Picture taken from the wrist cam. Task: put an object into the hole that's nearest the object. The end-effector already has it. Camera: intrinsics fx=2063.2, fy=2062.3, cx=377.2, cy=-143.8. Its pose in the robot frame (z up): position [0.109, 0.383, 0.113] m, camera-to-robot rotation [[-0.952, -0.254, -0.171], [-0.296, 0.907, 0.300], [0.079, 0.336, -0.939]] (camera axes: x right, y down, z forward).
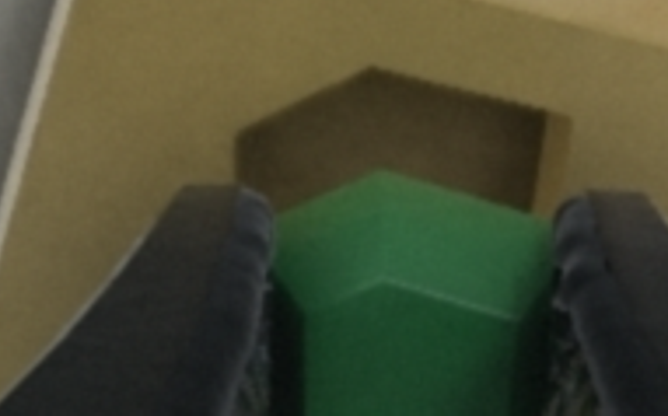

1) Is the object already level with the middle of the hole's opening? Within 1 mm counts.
No

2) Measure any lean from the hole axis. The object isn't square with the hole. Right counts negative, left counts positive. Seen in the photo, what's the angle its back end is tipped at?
3.8°

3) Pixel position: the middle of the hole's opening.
x=393, y=212

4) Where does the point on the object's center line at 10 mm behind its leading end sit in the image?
x=404, y=346

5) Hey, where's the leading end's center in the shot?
x=404, y=279

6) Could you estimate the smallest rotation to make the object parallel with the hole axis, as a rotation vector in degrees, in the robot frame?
[-7, -8, 0]

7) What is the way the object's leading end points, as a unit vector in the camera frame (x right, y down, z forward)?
[0.01, -0.18, 0.98]

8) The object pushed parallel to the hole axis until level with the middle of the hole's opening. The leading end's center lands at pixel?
x=393, y=216

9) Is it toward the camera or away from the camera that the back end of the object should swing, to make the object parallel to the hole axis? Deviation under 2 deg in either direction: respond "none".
Away

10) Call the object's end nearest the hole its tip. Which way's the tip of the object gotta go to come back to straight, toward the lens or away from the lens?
Toward

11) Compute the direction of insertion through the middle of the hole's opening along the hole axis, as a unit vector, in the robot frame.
[0.00, 0.00, -1.00]

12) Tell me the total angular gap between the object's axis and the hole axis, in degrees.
10.5
